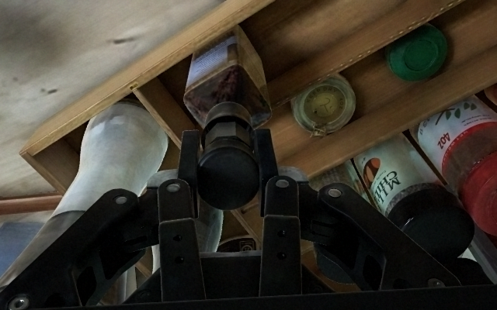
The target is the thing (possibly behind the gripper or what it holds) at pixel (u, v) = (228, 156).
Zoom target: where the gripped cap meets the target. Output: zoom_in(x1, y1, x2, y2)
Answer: zoom_in(160, 110, 280, 230)
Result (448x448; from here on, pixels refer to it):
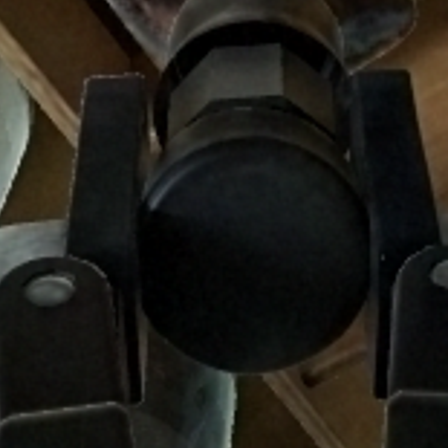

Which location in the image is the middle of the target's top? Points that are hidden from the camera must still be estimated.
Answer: (253, 171)

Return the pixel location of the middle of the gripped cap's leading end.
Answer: (251, 215)

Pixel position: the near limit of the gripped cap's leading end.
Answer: (251, 105)

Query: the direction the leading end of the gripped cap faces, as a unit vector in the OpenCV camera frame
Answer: [-0.06, -0.25, 0.97]

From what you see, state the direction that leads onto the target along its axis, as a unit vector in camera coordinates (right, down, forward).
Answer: [-0.04, -0.50, 0.87]

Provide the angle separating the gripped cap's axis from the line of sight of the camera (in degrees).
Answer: 16°

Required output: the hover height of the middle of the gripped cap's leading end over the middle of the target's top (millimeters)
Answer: 6 mm

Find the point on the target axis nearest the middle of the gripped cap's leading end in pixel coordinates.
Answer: (253, 196)

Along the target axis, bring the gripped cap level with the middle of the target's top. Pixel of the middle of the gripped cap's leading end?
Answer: (251, 189)

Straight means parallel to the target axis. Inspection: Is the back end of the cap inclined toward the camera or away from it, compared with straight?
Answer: The back end is inclined 16° toward the camera.

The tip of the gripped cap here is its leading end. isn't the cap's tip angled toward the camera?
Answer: no

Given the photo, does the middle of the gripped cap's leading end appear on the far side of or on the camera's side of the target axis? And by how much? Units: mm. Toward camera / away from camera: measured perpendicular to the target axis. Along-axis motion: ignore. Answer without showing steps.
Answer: far side, 3 mm

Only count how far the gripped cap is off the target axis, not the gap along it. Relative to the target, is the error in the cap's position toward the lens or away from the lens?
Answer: Away from the lens
